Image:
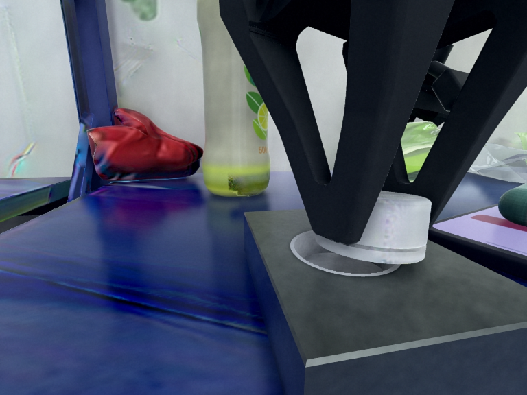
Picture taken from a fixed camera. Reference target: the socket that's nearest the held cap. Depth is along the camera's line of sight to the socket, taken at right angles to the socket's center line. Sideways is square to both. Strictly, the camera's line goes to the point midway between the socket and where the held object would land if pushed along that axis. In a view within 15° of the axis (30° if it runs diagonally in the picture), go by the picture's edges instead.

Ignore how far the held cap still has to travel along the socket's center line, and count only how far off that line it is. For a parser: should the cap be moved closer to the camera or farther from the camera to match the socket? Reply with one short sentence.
It should be moved farther from the camera.

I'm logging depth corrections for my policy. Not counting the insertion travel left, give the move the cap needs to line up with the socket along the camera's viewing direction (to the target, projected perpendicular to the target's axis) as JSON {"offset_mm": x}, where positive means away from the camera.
{"offset_mm": 1}

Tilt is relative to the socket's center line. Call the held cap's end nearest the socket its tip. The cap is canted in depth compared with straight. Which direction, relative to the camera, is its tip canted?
Toward the camera

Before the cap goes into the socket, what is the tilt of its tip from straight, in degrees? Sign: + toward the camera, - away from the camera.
+7°

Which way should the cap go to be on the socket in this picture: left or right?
left

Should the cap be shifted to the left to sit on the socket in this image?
Yes
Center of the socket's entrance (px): x=342, y=247
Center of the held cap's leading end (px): x=366, y=244
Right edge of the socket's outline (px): x=396, y=256
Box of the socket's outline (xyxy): [294, 230, 397, 273]
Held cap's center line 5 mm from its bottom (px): x=367, y=228
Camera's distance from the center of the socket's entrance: 8.8 cm
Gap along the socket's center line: 3 mm
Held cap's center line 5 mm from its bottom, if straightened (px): x=367, y=229
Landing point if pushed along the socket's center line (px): x=365, y=253
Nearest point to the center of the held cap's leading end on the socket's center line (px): x=343, y=239
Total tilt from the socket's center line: 7 degrees
